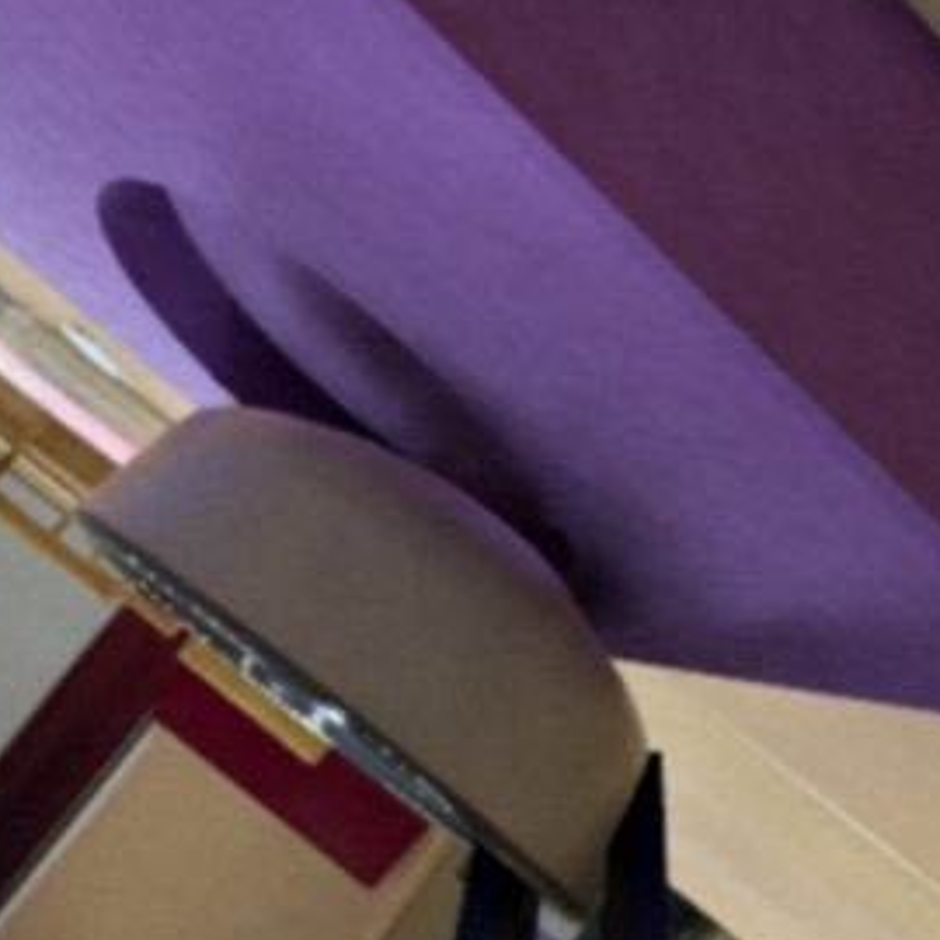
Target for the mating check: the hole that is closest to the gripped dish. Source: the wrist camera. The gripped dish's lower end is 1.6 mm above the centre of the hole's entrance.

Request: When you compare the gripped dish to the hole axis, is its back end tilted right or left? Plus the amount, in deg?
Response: 0 deg

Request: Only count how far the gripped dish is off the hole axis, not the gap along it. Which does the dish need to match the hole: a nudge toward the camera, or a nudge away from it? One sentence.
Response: It needs a nudge toward the camera.

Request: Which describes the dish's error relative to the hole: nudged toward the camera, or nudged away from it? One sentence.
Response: It's nudged away from the camera.

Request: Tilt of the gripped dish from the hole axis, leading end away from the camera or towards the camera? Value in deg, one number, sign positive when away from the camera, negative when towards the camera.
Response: 1

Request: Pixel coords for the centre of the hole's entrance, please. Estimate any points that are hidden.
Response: [332, 411]

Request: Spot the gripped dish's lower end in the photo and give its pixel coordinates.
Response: [456, 538]

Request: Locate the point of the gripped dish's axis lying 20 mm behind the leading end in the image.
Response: [374, 642]

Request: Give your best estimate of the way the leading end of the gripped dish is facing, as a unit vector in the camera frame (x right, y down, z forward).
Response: [0.61, -0.77, 0.19]

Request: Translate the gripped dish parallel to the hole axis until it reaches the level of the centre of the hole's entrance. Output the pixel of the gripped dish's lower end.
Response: [463, 530]
